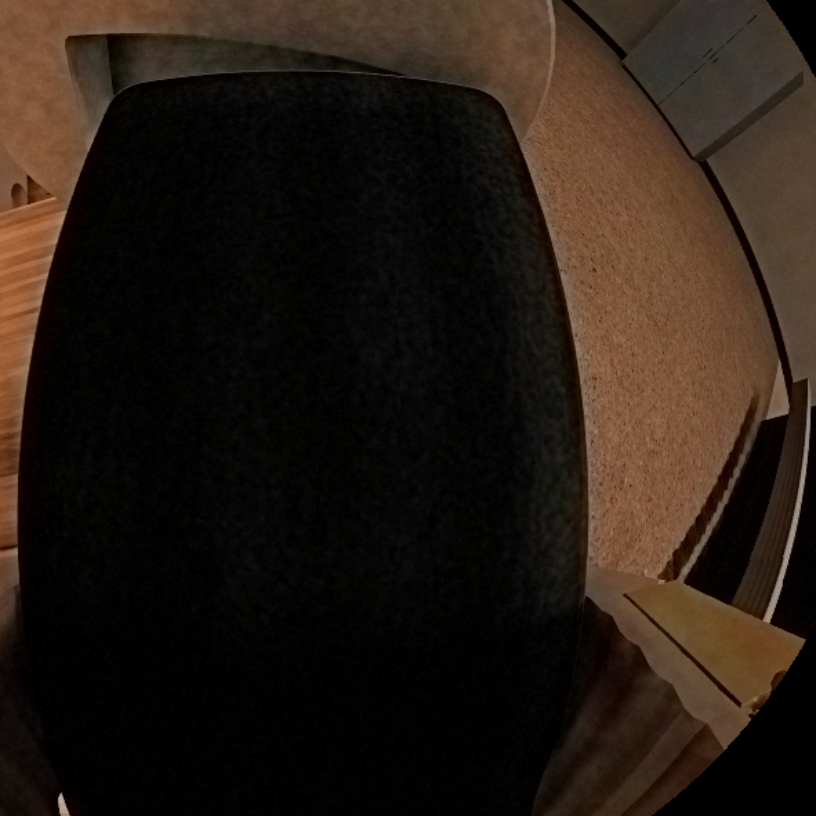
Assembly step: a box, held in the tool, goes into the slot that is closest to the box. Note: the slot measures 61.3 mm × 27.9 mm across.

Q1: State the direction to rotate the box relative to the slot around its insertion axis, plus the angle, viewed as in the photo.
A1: clockwise, 14°
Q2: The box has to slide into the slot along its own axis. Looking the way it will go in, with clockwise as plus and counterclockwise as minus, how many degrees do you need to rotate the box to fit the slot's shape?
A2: +14°
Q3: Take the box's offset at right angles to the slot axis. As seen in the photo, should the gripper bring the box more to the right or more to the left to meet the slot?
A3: It should bring it more to the left.
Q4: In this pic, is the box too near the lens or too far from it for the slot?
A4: Too far
